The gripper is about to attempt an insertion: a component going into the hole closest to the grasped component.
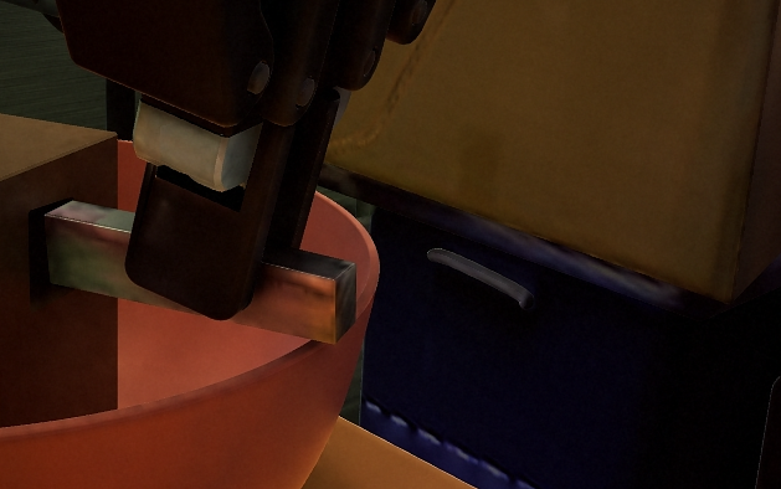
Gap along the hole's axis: 2 mm
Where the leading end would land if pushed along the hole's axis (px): (51, 238)
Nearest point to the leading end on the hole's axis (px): (61, 253)
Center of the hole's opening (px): (52, 252)
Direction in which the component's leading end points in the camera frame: [-0.93, -0.19, 0.32]

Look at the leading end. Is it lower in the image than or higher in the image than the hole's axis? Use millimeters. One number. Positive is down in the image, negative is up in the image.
-2

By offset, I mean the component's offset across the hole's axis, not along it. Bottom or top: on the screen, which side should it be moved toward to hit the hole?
bottom

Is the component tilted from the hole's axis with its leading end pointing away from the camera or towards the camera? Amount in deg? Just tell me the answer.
0°

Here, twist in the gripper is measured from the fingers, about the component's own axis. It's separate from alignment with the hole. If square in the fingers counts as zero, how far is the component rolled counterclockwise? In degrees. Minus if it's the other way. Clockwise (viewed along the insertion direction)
5
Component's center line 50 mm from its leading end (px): (307, 293)

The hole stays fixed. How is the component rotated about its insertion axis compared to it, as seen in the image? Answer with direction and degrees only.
counterclockwise 7 degrees

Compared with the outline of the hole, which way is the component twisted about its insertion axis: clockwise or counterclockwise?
It's twisted counterclockwise.

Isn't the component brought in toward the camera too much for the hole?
Yes

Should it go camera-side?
No.
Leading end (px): (59, 239)
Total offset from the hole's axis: 3 mm
